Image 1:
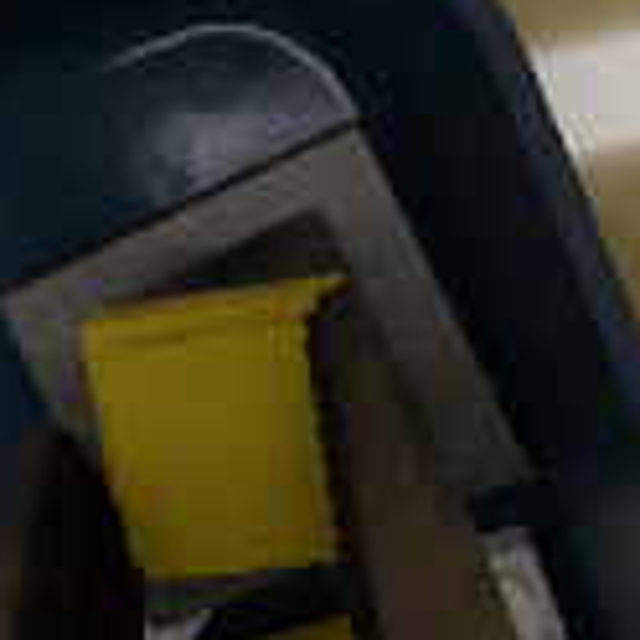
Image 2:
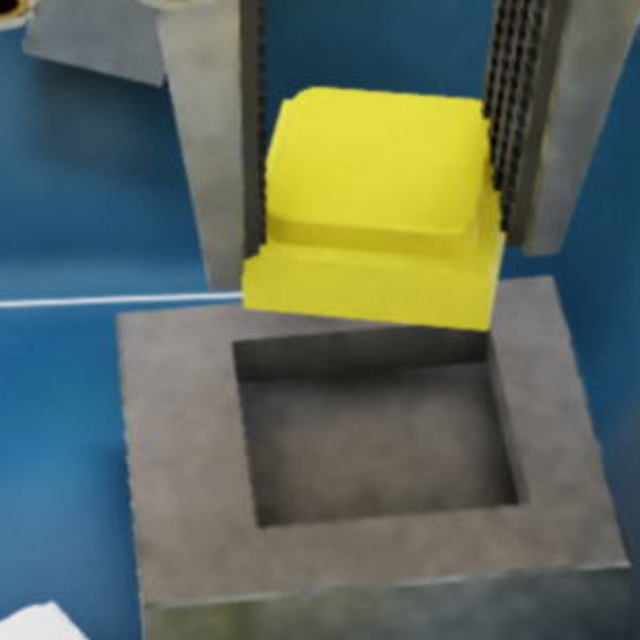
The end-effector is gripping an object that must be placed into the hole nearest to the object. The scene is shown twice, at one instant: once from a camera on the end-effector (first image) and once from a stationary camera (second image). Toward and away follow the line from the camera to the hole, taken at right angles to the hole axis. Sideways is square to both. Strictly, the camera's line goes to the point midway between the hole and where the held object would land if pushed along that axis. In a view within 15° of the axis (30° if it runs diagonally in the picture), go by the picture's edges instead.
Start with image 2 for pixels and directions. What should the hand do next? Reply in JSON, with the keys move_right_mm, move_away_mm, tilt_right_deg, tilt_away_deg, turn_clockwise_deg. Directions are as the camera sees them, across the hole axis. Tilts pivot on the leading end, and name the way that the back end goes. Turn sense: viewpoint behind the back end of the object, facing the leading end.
{"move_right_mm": -1.0, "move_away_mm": -1.4, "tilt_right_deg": 1, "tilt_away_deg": 1, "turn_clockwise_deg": -16}
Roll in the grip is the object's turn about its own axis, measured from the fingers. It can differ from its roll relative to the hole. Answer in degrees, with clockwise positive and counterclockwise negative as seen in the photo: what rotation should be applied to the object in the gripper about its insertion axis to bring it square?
-17°
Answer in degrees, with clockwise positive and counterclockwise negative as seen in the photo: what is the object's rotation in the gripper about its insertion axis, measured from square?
+17°
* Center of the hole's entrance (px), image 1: [263, 365]
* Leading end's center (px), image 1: [240, 414]
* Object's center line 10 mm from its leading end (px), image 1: [229, 440]
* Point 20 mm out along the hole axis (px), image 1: [247, 402]
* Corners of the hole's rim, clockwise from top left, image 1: [105, 305], [317, 204], [428, 427], [209, 523]
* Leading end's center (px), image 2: [383, 239]
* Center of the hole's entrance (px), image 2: [376, 419]
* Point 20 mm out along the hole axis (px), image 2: [376, 310]
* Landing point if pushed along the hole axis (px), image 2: [383, 412]
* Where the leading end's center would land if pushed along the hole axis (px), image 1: [266, 354]
